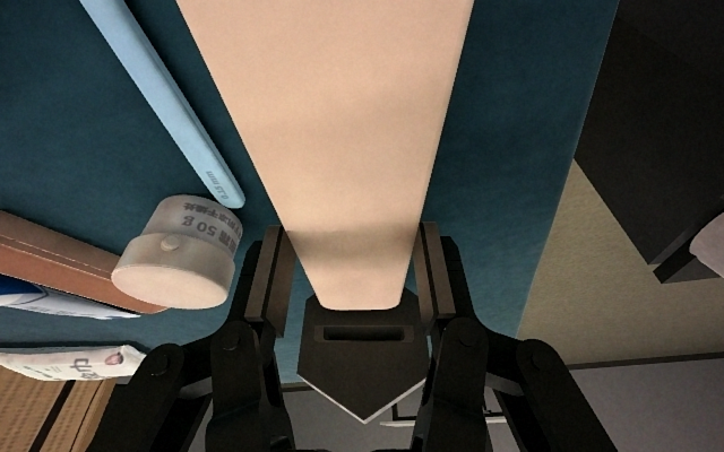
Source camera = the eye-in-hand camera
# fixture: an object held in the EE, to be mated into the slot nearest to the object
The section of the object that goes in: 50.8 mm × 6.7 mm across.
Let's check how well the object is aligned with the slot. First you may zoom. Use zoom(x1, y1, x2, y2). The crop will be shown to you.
zoom(190, 0, 600, 410)
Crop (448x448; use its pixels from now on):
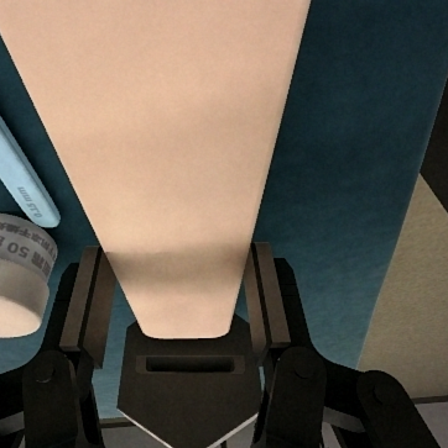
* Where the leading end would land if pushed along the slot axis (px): [186, 337]
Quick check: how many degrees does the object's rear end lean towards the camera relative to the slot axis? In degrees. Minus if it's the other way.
3.7
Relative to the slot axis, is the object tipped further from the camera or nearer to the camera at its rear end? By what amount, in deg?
3.7 deg nearer
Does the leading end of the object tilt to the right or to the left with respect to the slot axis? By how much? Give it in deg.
0.5 deg right
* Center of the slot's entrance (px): [190, 364]
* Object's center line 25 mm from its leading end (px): [184, 319]
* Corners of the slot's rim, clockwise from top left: [146, 357], [233, 356], [235, 372], [145, 372]
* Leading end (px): [186, 333]
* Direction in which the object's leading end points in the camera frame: [0.03, 0.54, 0.84]
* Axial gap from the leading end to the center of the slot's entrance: 6 mm
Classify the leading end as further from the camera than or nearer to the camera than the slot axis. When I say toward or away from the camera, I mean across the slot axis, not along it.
Further
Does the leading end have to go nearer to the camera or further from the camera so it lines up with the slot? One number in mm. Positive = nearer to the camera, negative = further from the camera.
17
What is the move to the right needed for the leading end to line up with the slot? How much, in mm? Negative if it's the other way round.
1
